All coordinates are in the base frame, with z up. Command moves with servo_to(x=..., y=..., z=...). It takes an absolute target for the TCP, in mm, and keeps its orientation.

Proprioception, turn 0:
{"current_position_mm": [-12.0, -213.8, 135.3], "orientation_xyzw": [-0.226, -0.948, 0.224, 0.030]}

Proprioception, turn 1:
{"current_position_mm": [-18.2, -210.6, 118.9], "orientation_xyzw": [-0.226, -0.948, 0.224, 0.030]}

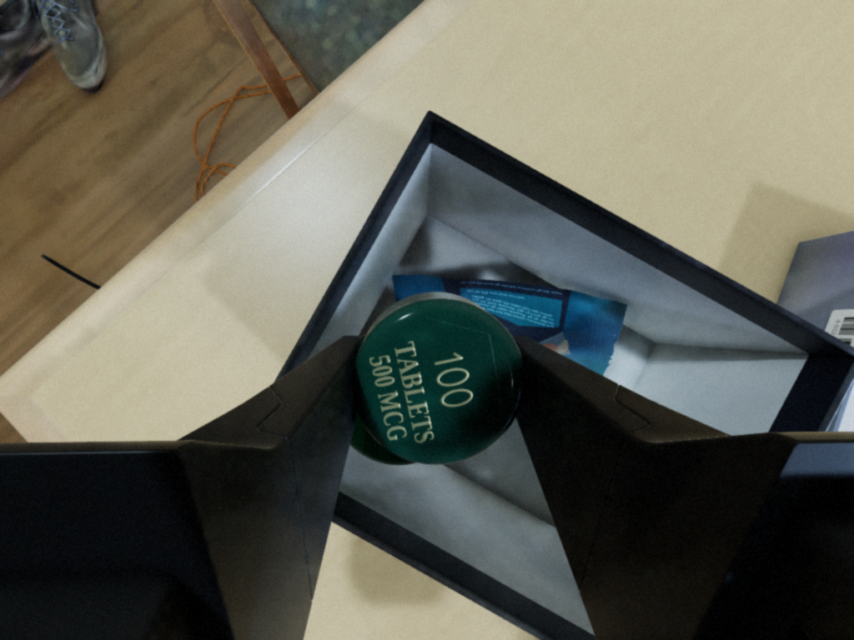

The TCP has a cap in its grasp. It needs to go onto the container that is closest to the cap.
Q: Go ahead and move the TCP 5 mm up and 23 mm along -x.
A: servo_to(x=-41.2, y=-210.6, z=123.9)
